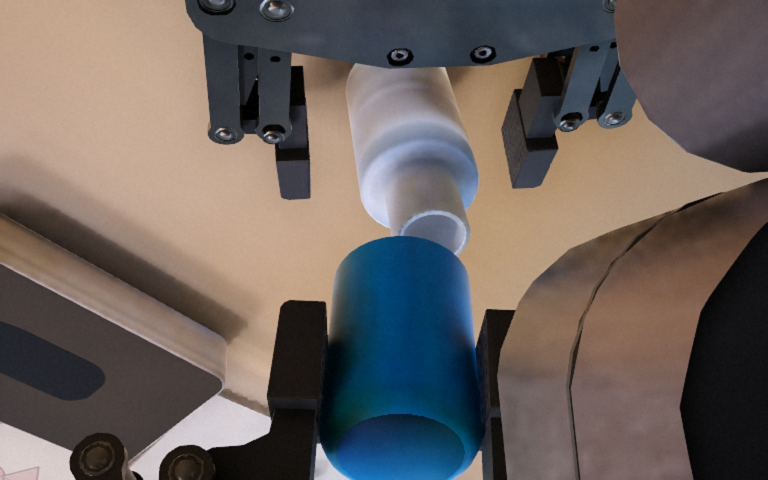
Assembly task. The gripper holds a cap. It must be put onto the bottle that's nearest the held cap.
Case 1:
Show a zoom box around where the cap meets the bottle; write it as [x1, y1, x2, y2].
[190, 100, 570, 480]
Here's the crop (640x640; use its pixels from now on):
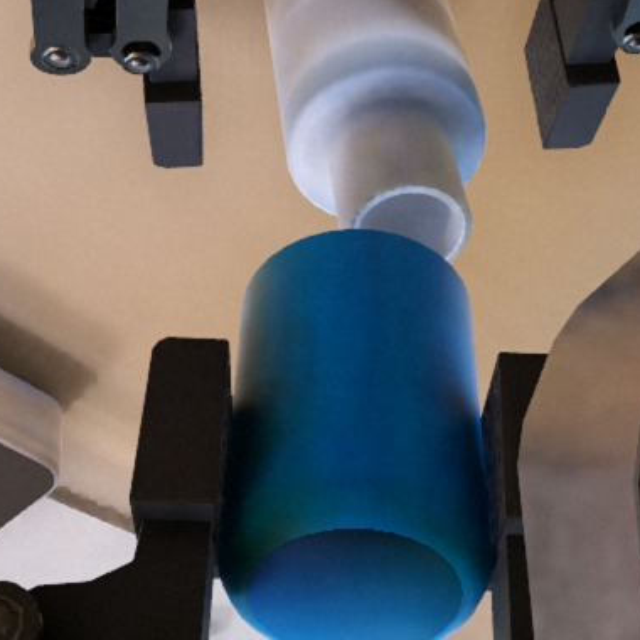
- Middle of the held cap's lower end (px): (356, 316)
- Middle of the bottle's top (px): (407, 231)
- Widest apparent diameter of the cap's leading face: 229 px
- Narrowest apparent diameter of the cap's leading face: 166 px
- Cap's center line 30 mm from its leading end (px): (355, 531)
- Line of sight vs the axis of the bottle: 42 deg
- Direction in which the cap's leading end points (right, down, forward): [0.02, -0.65, 0.76]
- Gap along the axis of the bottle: 13.8 mm
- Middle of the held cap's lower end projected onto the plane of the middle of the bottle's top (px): (342, 236)
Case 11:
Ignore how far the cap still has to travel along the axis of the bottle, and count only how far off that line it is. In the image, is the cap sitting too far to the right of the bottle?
No
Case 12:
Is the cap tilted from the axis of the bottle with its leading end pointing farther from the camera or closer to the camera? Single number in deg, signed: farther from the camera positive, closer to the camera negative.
2
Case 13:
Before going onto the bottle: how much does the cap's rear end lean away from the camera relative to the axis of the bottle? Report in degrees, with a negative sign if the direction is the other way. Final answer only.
-2
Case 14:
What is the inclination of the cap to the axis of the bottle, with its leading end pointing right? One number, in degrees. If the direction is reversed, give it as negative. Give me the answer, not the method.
7
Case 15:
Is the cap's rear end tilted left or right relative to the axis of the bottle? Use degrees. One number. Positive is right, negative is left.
-7
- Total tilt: 7 deg
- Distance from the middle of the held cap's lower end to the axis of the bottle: 7.9 mm
